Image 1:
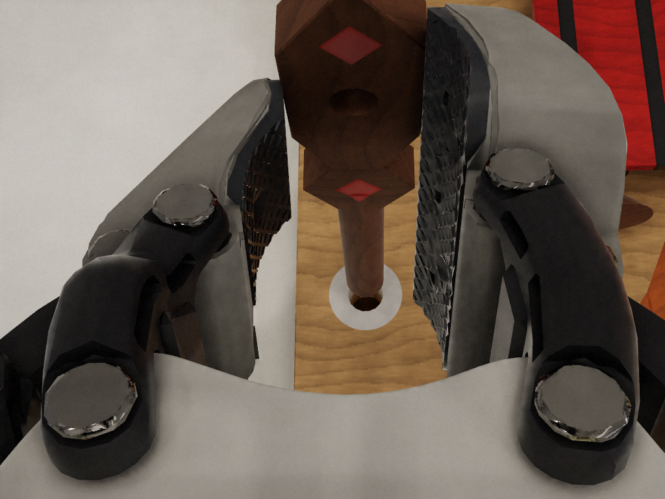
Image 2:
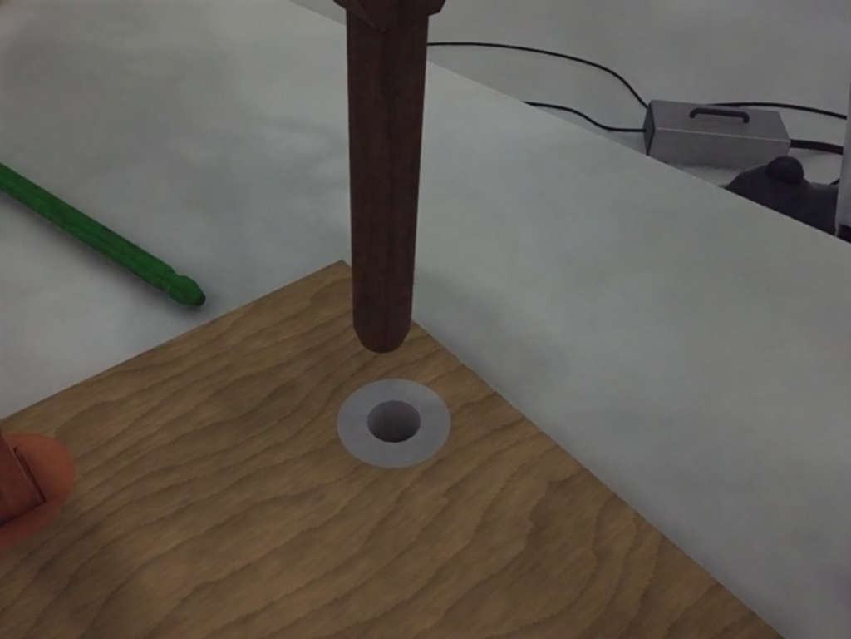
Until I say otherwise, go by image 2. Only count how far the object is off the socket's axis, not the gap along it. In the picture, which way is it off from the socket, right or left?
left

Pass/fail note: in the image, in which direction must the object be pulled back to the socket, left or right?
Right

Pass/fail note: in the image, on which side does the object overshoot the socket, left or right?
Left

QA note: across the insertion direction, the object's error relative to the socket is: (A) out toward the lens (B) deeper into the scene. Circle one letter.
B

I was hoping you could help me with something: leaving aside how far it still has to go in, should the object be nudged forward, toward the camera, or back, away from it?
forward

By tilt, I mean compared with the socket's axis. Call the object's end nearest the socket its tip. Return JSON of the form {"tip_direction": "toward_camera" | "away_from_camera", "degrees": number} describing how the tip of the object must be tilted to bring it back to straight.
{"tip_direction": "toward_camera", "degrees": 3}

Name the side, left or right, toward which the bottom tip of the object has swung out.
left
